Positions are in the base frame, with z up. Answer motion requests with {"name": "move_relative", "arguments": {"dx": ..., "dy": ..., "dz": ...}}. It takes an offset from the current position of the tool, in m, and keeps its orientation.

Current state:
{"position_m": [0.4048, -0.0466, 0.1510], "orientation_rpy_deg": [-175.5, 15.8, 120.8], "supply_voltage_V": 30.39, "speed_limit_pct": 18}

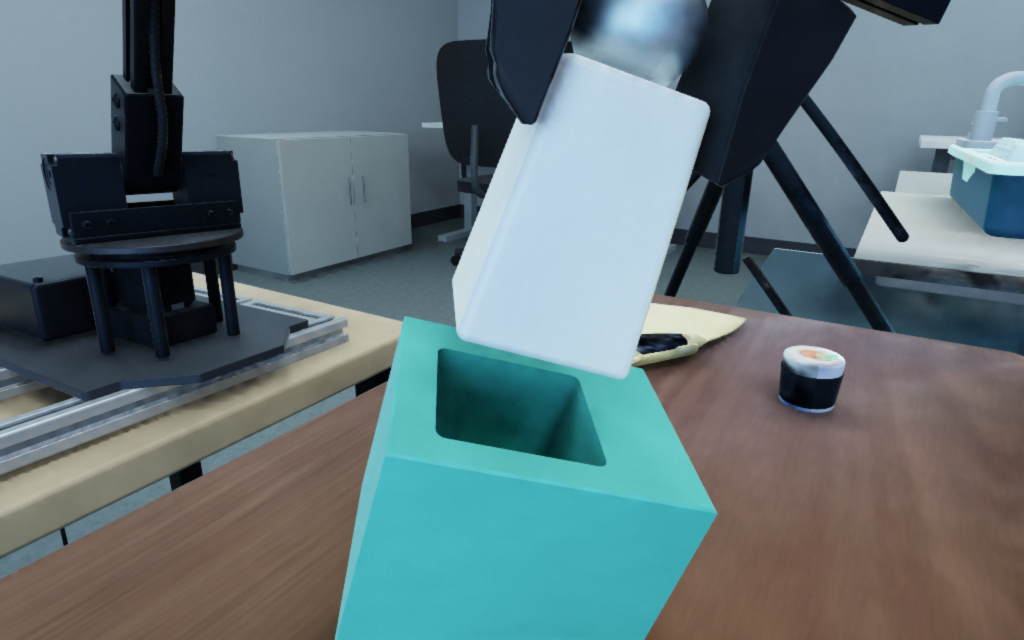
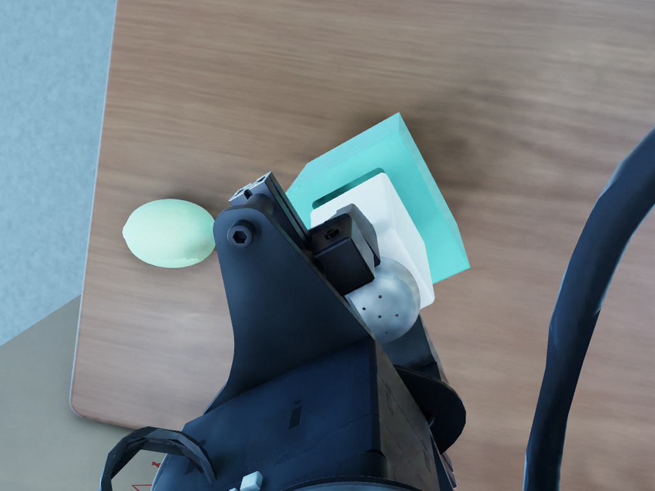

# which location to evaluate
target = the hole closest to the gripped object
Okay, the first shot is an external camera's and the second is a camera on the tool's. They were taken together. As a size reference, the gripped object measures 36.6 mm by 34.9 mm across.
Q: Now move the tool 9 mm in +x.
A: {"name": "move_relative", "arguments": {"dx": 0.0090, "dy": 0.0000, "dz": 0.0000}}
